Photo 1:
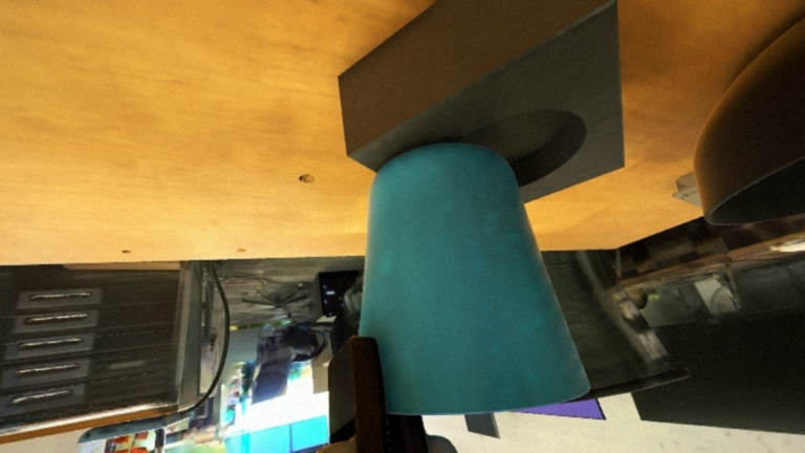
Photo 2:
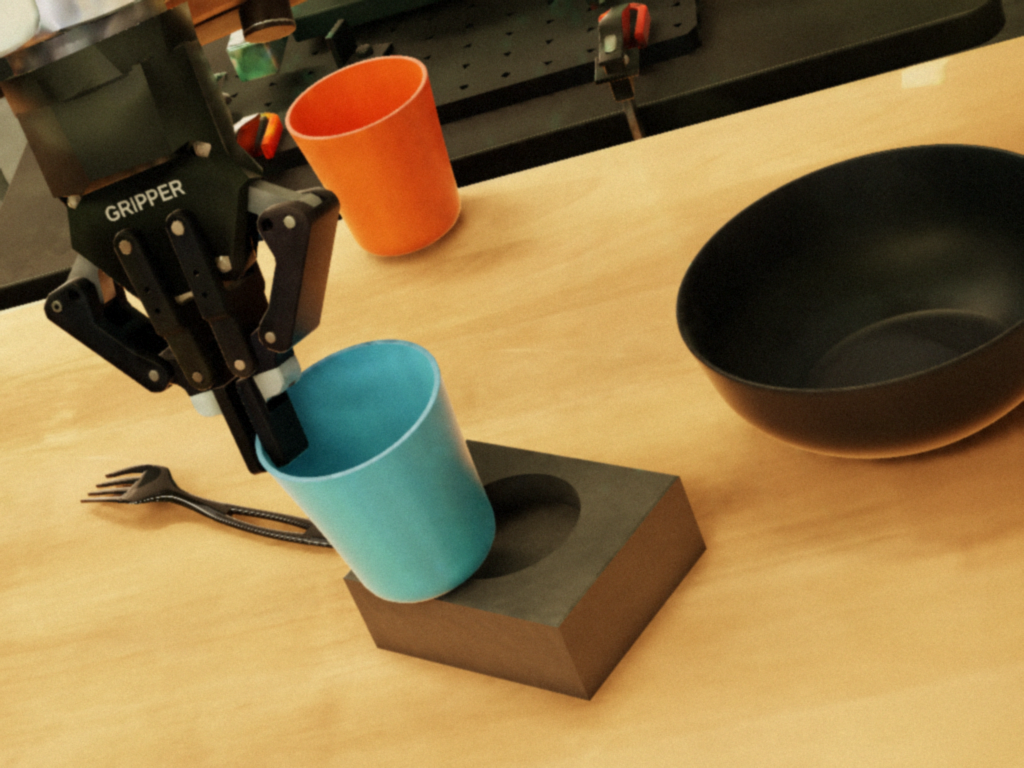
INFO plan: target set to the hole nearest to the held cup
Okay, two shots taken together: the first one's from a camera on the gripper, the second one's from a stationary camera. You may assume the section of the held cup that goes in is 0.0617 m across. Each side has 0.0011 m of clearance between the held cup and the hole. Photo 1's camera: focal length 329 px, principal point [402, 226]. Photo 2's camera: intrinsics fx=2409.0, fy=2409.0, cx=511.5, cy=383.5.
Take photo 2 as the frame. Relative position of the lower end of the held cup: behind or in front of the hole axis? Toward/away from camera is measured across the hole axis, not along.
In front
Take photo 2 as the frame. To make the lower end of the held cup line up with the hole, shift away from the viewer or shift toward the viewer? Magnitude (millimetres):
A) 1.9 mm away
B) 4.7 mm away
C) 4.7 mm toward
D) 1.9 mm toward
A
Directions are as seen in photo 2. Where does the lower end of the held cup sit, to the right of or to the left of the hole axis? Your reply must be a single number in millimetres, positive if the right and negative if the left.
-31.7
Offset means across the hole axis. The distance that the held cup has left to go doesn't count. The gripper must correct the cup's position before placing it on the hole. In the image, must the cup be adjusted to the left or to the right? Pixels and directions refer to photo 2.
To the right
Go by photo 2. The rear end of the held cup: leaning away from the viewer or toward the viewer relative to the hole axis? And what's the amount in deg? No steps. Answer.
Toward, 3°
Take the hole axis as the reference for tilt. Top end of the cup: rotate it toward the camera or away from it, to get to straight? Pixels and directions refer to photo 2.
Away
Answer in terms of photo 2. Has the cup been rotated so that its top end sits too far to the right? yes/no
no
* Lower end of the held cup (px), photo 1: [438, 175]
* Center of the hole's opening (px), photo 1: [507, 161]
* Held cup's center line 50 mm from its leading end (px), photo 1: [453, 293]
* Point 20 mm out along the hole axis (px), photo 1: [521, 201]
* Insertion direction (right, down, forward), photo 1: [-0.16, -0.92, 0.37]
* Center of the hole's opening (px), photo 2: [505, 525]
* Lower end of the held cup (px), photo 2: [432, 554]
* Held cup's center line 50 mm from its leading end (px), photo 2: [382, 468]
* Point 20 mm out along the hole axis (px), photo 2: [489, 488]
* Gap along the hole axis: 2.8 mm
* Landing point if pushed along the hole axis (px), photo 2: [435, 559]
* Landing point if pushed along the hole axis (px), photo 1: [437, 170]
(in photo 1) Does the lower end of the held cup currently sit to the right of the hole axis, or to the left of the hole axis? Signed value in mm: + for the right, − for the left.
-29.8
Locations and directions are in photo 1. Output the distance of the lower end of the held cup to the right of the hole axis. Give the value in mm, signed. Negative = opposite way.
-29.8
